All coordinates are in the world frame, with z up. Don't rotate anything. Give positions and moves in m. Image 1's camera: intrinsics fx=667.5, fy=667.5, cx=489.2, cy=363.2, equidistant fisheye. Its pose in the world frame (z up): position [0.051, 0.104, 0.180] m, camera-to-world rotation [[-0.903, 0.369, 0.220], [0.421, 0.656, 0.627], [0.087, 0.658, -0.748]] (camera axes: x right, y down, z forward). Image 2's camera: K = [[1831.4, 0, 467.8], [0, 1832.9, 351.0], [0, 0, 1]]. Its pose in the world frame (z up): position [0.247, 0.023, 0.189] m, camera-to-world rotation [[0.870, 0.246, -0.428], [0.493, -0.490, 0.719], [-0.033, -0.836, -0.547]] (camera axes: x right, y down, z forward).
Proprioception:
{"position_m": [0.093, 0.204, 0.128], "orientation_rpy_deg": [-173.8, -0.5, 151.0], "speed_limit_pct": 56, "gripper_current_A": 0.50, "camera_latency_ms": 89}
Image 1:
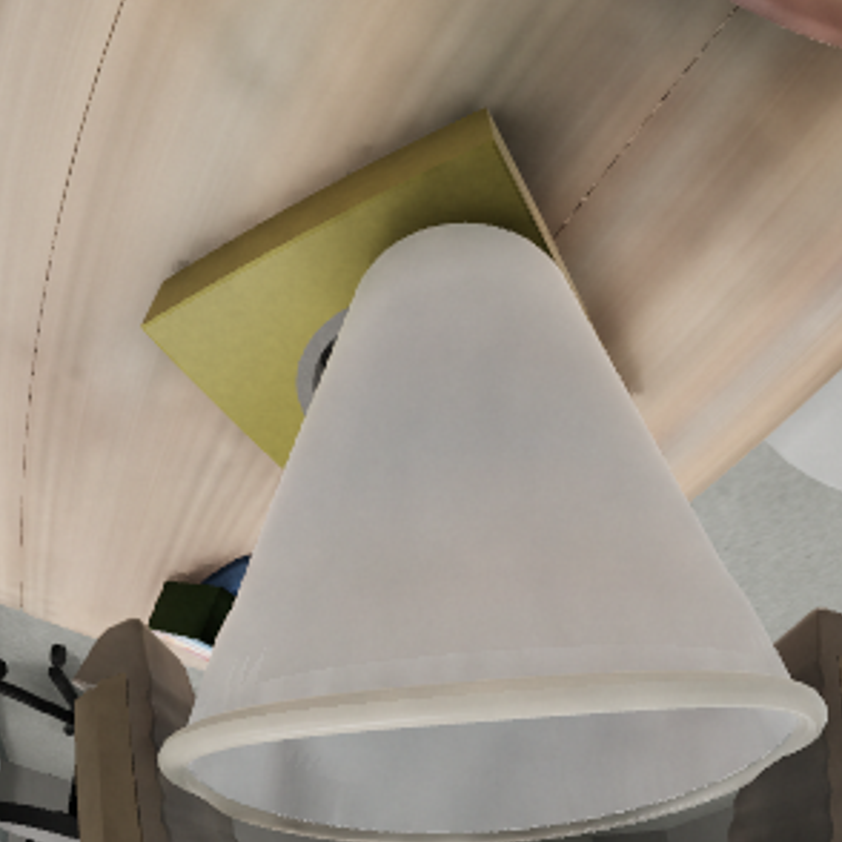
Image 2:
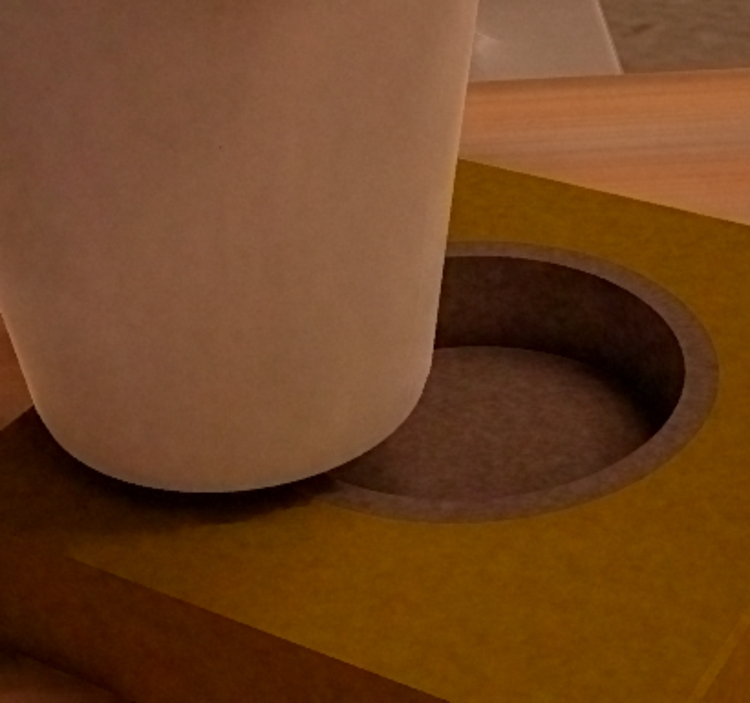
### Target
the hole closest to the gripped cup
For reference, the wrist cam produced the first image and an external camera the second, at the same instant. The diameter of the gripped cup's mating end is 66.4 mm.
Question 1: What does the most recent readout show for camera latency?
89 ms
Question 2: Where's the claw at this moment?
[0.093, 0.204, 0.128]
